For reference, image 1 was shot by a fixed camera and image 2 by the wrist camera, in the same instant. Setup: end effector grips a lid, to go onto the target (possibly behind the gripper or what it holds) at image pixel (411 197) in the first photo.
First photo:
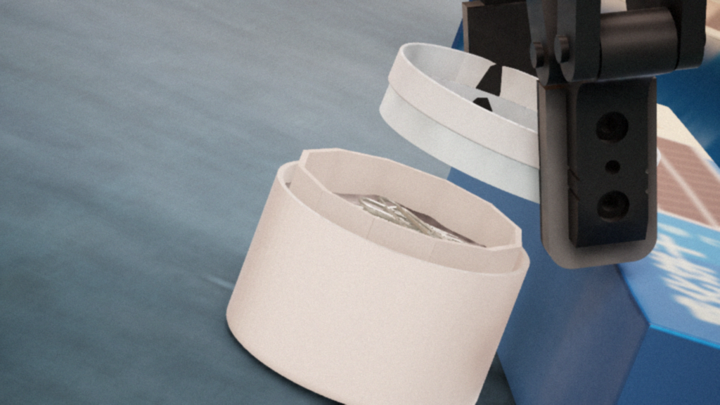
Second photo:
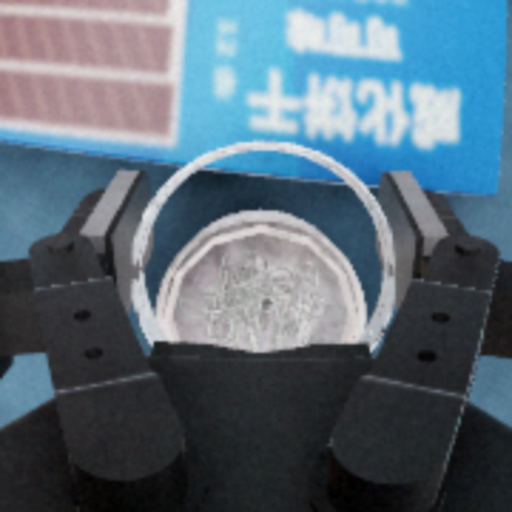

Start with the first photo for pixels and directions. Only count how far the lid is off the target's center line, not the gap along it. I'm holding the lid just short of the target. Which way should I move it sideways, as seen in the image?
Left.
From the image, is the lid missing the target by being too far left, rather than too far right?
No
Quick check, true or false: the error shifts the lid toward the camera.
False
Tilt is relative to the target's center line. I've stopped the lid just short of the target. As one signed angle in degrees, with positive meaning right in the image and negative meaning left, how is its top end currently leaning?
2°
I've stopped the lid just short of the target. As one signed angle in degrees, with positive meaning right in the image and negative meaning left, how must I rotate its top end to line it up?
-2°
